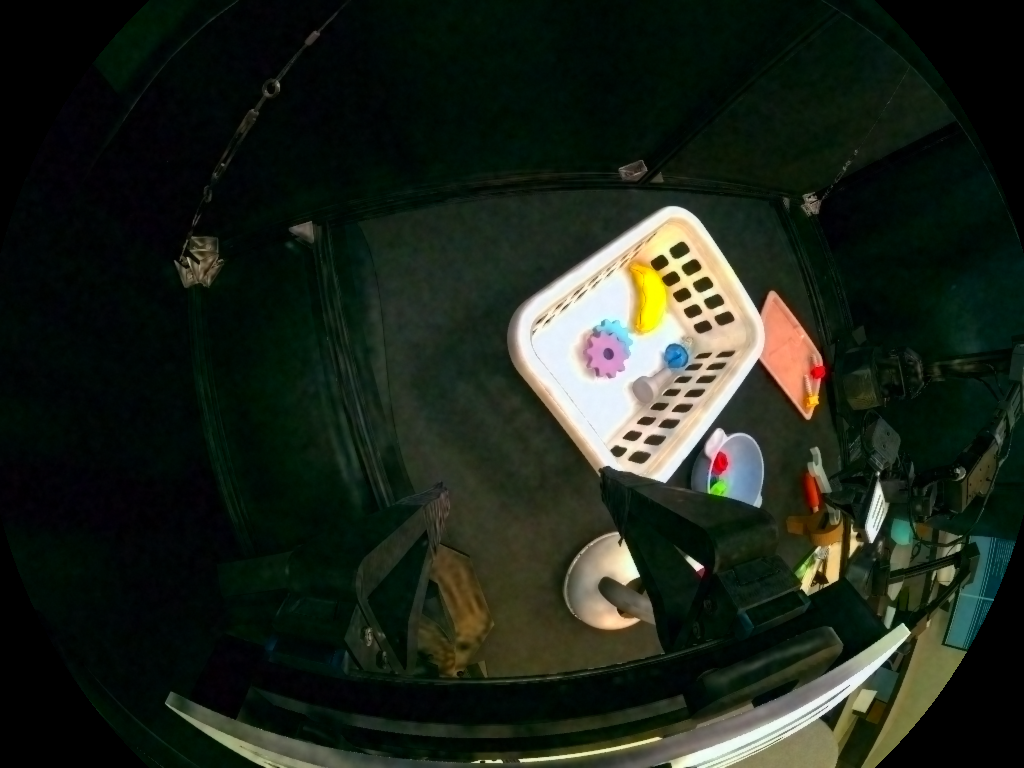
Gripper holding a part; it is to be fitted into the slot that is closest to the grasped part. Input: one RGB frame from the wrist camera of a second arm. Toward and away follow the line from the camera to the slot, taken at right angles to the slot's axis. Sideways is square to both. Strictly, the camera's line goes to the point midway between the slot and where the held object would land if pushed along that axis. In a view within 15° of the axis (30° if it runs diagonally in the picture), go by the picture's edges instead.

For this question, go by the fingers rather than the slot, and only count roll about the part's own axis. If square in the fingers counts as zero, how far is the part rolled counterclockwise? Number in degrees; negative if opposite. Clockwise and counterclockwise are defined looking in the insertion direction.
15

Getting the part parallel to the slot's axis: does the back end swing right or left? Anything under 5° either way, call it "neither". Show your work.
Leading end at (836, 519)
50 mm back along its center line: (830, 502)
If it were straight, that would be at (834, 496)
The difference has a component of 4.8 px left
At about 0.57 px/mm, that's 4.8 / 0.57 = 8.4 mm
Its back end leans asin(8.4 / 50) = 10° that way, so its leading end points right
Answer: Right

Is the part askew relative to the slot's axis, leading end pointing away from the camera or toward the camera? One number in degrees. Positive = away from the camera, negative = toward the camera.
13
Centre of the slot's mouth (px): (824, 520)
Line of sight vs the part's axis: 39°
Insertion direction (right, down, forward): [0.45, 0.89, 0.03]
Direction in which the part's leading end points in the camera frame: [0.67, 0.74, 0.07]
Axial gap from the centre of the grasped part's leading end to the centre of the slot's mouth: 7.1 mm
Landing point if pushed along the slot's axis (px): (837, 522)
